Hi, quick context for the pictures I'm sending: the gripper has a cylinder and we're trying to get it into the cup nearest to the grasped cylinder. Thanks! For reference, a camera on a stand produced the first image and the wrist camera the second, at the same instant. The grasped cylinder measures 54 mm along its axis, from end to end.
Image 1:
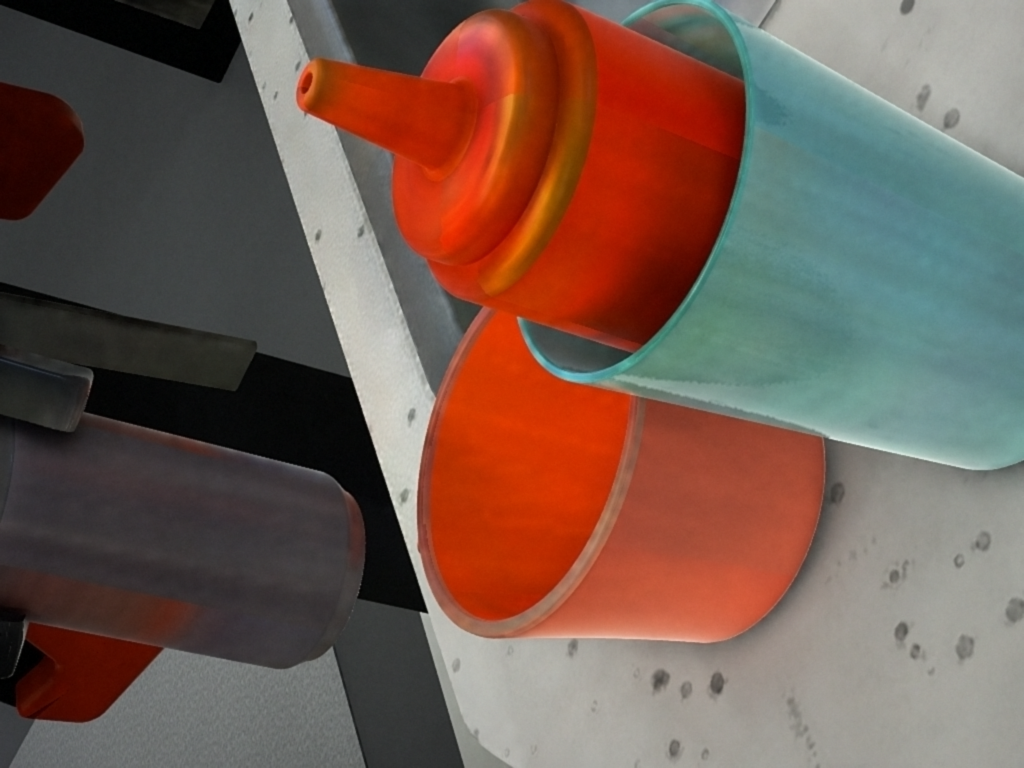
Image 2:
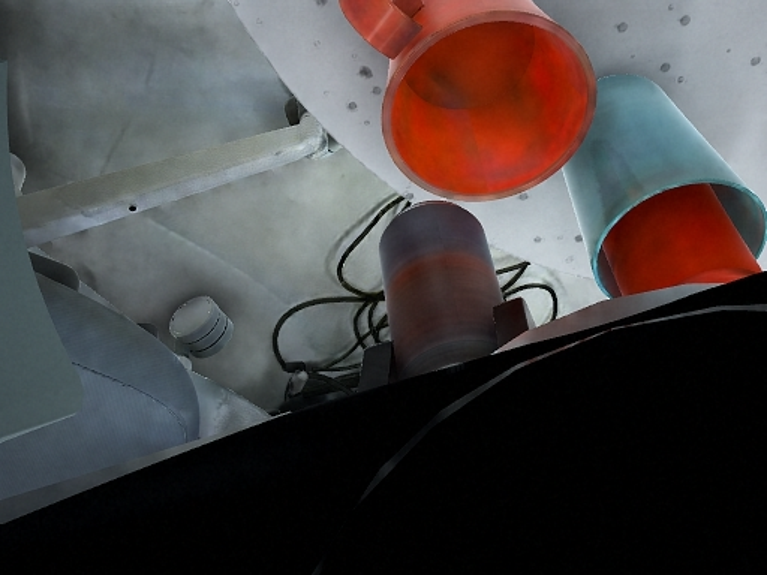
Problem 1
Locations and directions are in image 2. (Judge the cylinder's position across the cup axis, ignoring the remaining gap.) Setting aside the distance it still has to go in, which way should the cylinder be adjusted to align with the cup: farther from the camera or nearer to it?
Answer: Nearer
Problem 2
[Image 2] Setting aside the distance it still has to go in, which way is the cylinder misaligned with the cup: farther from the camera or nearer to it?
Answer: Farther
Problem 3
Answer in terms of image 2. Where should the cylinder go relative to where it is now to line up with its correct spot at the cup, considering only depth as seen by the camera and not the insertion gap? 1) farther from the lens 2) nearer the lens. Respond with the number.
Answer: 2
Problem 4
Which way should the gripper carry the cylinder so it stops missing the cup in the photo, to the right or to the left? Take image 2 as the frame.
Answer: It should carry it to the right.
